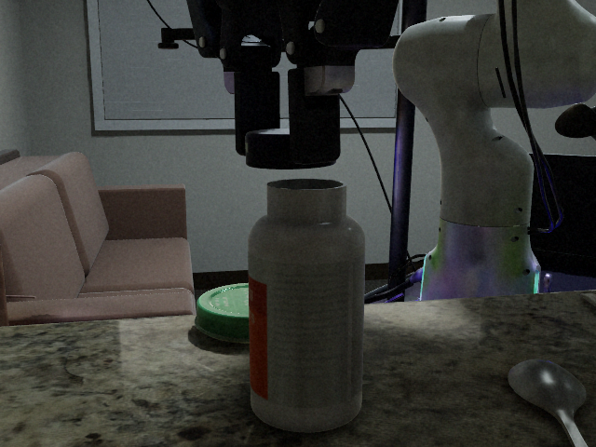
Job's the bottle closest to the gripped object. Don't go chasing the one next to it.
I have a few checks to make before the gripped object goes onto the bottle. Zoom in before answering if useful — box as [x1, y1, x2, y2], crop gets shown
[190, 70, 380, 260]
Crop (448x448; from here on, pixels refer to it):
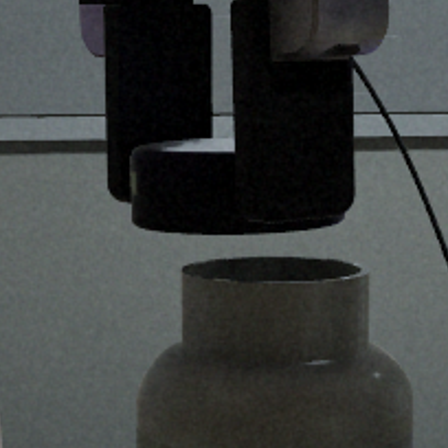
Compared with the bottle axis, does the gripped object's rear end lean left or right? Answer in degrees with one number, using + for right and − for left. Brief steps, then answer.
Lower end at (238, 221)
10 mm back along its center line: (237, 168)
If it were straight, that would be at (238, 168)
The difference has a component of 1.0 px left
At about 5.34 px/mm, that's 1.0 / 5.34 = 0.2 mm
Its rear end leans asin(0.2 / 10) = 1° that way, so its lower end points right
Answer: -1
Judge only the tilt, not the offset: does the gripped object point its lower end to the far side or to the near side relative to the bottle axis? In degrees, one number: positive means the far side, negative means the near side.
1
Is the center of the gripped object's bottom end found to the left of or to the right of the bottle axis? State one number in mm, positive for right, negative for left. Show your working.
Lower end at (238, 221), bottle at (275, 269)
Gap along the axis ≈ 7.0 mm
Pushed straight on, it lands at (238, 258)
Its miss has a component of 37.0 px left
Scale that way ≈ 5.41 px/mm
Offset = 37.0 / 5.41 = 6.8 mm
Answer: -6.8
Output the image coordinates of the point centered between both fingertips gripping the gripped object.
(224, 211)
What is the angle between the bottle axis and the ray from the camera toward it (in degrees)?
82°
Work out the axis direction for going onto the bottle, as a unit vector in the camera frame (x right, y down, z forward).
[0.00, 0.98, 0.20]
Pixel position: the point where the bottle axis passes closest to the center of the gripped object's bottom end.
(275, 230)
